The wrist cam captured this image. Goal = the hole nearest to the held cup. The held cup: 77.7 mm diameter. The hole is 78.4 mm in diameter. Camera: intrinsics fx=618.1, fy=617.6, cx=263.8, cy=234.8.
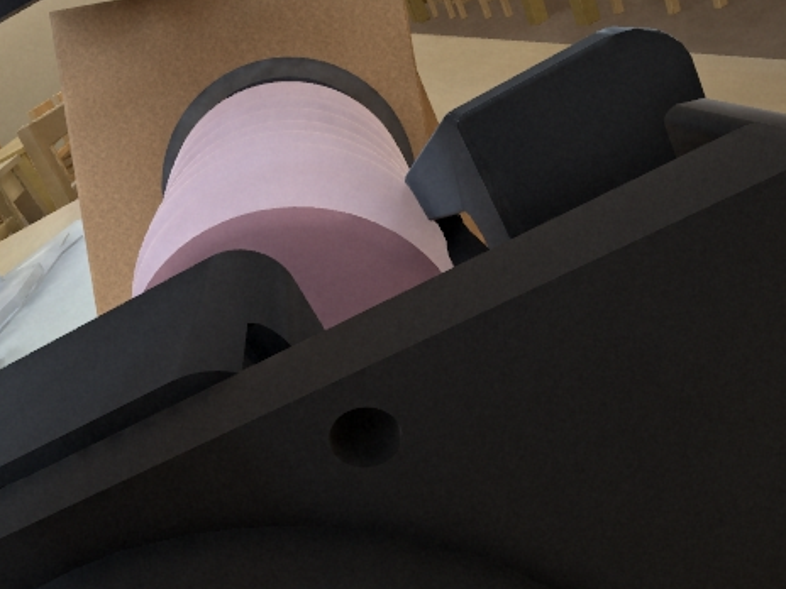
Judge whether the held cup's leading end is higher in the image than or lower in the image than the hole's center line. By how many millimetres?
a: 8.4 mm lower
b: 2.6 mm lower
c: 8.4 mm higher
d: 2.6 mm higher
a
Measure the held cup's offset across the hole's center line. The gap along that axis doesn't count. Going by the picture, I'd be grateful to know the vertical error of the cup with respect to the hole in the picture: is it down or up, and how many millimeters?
Down, 8.4 mm
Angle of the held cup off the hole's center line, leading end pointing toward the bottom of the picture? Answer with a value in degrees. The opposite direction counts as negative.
-22
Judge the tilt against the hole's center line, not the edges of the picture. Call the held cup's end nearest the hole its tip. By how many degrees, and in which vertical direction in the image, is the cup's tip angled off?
22° up
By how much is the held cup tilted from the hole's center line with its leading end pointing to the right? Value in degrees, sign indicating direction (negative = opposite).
0
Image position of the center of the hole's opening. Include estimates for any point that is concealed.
(288, 183)
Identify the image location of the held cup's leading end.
(288, 201)
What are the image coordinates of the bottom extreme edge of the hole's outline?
(288, 290)
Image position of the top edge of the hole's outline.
(287, 76)
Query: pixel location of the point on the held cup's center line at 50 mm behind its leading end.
(287, 261)
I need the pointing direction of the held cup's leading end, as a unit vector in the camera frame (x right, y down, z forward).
[0.04, -0.36, 0.93]
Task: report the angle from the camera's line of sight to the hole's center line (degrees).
6 degrees
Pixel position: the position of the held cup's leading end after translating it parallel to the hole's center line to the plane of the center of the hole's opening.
(288, 206)
